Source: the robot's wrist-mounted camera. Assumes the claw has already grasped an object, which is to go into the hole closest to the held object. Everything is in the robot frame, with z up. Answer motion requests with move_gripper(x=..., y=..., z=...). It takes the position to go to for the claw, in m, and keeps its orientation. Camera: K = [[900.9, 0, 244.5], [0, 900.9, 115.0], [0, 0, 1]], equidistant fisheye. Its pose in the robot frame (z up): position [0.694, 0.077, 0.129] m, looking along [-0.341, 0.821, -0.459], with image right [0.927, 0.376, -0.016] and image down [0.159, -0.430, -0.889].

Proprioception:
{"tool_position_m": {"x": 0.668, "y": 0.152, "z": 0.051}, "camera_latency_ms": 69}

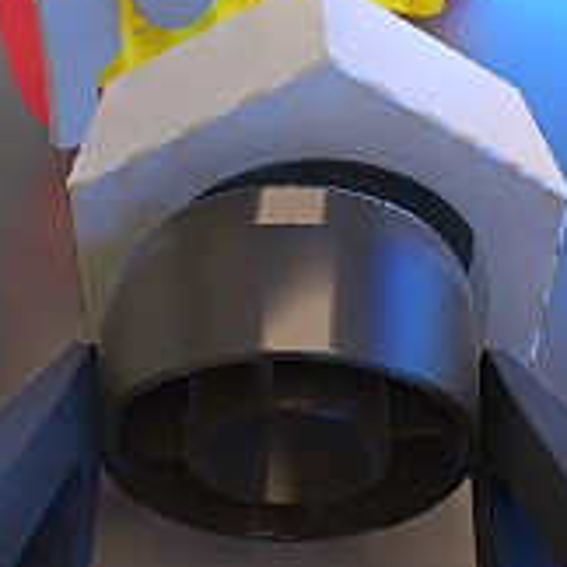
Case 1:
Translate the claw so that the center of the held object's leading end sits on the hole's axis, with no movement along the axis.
move_gripper(x=0.671, y=0.153, z=0.047)

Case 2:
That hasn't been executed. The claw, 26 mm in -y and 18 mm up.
move_gripper(x=0.668, y=0.126, z=0.069)
